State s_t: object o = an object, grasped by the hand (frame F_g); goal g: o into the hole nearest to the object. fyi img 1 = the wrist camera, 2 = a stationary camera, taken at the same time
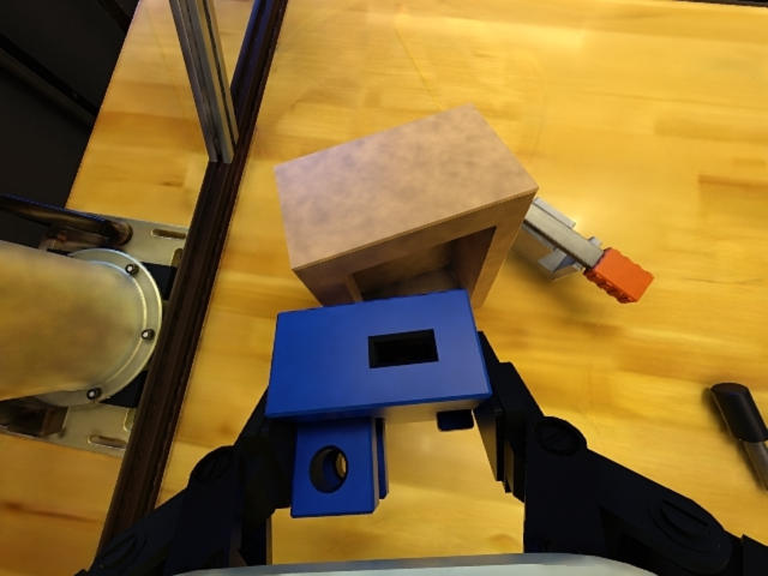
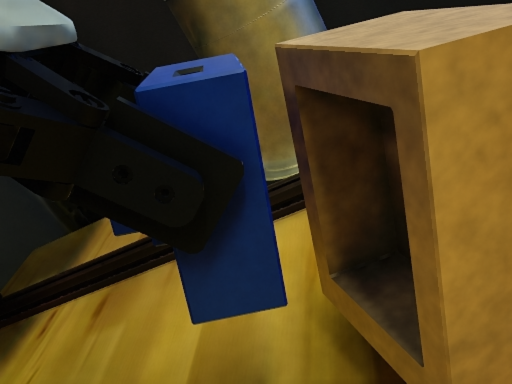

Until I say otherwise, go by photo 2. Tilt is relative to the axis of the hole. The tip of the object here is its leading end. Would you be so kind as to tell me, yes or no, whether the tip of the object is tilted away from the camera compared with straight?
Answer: No
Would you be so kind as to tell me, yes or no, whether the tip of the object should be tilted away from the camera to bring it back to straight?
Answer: Yes
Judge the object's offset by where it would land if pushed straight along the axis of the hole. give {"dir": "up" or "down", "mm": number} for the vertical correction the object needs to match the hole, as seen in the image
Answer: {"dir": "down", "mm": 25}
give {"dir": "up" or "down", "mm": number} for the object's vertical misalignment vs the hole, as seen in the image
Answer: {"dir": "up", "mm": 25}
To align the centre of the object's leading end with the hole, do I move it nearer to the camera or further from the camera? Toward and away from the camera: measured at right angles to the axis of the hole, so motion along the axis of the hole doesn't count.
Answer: nearer
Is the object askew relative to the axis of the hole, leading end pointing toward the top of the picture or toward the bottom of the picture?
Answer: down
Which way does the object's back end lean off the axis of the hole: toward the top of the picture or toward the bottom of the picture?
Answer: up
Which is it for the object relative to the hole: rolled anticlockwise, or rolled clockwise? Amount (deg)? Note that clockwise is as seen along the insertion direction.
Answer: 0.6 degrees anticlockwise
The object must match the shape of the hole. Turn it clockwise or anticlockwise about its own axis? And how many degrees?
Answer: 0.6 degrees clockwise
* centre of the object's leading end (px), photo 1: (385, 338)
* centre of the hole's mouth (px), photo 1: (420, 294)
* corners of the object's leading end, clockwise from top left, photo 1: (276, 311), (467, 286), (451, 354), (341, 366)
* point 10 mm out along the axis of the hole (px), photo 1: (427, 310)
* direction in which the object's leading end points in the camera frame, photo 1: [-0.07, -0.87, 0.49]
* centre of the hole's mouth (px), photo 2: (353, 214)
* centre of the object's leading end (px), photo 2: (259, 169)
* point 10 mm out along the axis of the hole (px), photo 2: (326, 223)
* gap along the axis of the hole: 22 mm
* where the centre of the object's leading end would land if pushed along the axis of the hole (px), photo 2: (315, 151)
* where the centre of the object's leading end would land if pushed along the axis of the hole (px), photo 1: (371, 295)
